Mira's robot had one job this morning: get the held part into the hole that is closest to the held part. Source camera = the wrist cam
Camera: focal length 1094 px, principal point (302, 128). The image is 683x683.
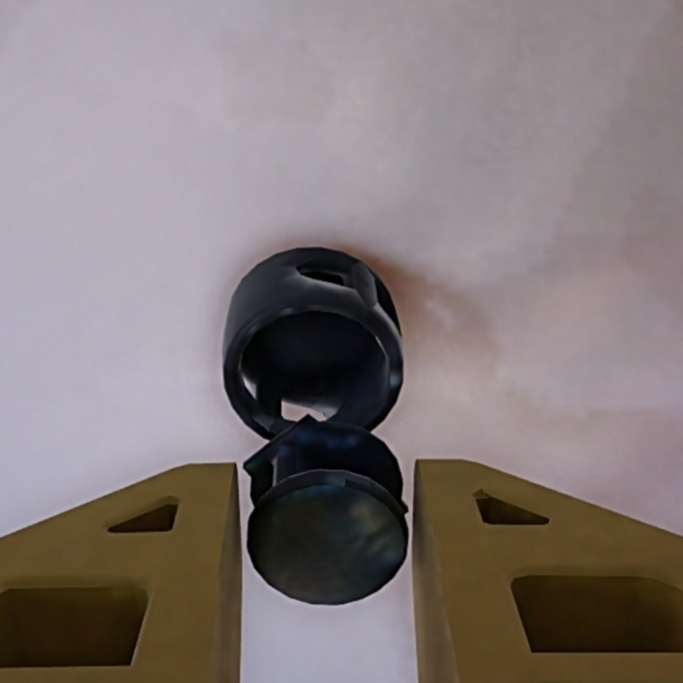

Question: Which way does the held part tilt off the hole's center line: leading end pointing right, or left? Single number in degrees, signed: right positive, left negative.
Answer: 1
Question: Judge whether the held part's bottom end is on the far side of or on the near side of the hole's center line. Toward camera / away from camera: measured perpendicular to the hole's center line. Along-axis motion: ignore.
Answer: Far side
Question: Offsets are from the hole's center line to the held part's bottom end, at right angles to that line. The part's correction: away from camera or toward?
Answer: Toward the camera.
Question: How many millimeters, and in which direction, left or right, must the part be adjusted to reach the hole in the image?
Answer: 0.7 mm, left
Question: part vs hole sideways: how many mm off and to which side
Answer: 0.7 mm, right
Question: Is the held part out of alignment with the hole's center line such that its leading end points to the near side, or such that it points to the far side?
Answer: Near side
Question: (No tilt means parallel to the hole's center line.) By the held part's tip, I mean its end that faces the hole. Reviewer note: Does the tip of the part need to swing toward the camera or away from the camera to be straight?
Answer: The tip needs to swing 2° away from the camera.
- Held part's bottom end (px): (326, 482)
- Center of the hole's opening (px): (313, 378)
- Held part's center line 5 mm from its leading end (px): (327, 523)
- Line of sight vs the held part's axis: 40 degrees
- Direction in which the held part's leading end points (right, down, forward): [0.00, -0.38, 0.93]
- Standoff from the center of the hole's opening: 5.0 mm
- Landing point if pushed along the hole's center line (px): (324, 445)
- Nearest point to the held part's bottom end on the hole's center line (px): (315, 412)
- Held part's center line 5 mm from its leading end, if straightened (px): (328, 522)
